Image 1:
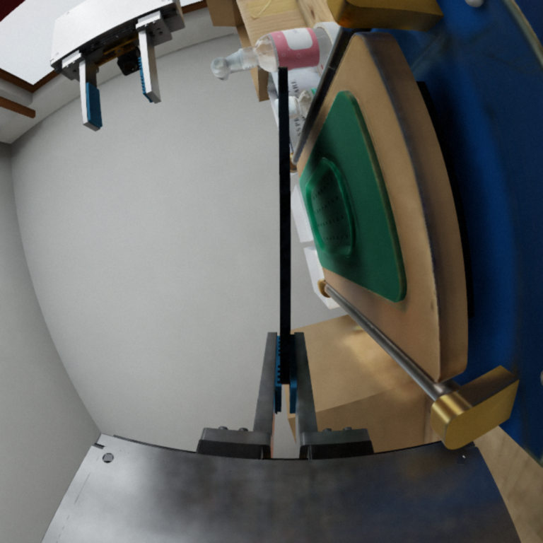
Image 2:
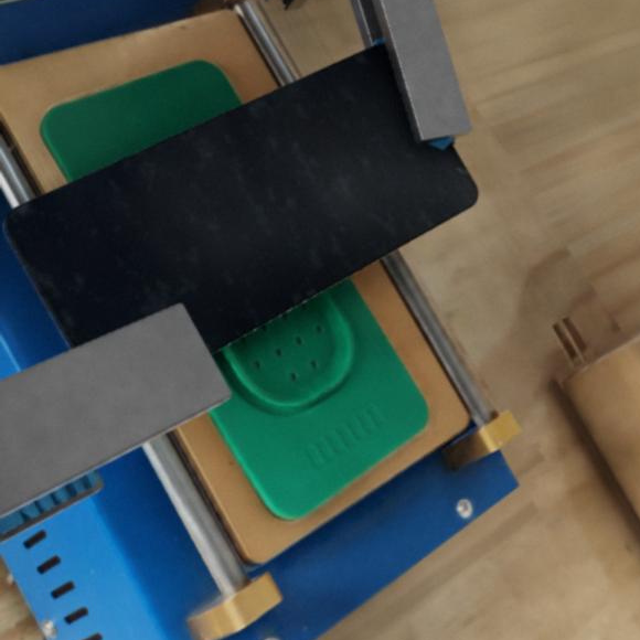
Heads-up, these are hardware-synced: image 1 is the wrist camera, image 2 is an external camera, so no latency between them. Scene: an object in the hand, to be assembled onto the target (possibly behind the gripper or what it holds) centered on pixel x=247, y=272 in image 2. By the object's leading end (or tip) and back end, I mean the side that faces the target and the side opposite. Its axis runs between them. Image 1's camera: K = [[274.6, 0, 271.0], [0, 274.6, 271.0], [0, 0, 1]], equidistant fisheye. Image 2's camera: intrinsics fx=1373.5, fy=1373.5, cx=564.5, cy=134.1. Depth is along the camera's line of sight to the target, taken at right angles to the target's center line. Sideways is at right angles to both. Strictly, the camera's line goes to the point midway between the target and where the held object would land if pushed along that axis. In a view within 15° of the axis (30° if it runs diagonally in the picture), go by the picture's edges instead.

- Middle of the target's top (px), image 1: (322, 213)
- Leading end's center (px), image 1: (289, 223)
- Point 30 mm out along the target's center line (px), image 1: (277, 225)
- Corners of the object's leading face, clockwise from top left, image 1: (287, 61), (289, 389), (288, 338), (286, 119)
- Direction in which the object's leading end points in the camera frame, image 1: [1.00, 0.00, -0.05]
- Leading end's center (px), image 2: (259, 210)
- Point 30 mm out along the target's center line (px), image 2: (287, 240)
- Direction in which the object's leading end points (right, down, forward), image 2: [-0.48, 0.32, 0.82]
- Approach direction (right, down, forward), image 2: [-0.62, 0.45, 0.64]
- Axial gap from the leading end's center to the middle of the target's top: 24 mm
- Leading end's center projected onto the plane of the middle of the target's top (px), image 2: (229, 236)
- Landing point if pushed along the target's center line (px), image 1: (328, 214)
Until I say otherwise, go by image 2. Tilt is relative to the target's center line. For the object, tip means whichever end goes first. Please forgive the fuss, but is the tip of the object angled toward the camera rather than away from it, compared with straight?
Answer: No
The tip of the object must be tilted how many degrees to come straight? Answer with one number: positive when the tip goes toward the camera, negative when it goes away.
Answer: +15°
